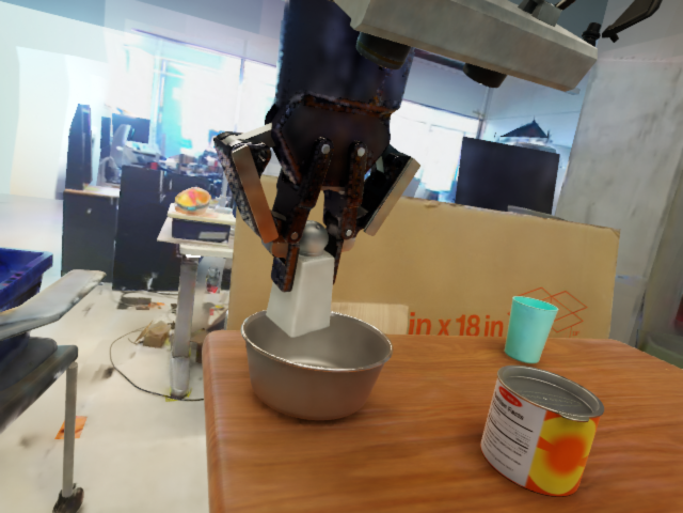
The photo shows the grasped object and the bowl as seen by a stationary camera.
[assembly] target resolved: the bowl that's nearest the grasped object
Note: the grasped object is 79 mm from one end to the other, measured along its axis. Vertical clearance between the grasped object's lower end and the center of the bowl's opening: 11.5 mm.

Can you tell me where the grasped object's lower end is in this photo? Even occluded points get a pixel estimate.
[297, 321]
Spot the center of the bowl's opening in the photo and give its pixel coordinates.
[318, 332]
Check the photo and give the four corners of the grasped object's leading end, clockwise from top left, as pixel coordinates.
[264, 315], [302, 305], [330, 327], [291, 339]
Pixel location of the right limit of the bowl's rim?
[389, 343]
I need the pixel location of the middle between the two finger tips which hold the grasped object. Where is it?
[302, 282]
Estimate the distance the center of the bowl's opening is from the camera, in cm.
33.2 cm
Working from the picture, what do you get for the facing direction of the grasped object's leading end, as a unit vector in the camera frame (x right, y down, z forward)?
[-0.16, 0.92, 0.36]
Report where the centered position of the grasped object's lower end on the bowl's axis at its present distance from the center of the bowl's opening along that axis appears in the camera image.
[320, 319]
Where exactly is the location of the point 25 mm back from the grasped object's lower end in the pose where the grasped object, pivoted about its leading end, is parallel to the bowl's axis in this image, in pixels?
[302, 289]
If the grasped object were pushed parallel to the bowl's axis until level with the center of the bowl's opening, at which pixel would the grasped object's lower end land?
[295, 335]
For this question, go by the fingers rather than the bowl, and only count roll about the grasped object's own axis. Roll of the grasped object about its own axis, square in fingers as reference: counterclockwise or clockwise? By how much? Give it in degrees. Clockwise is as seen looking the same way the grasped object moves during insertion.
8 degrees counterclockwise
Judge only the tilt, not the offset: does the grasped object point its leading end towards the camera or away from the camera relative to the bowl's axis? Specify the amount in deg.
10 degrees away
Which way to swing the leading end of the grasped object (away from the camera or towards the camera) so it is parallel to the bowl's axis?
Towards
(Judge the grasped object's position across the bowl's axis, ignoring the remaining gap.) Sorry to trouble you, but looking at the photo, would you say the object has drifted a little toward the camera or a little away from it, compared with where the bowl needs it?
toward
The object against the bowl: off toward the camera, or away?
toward the camera
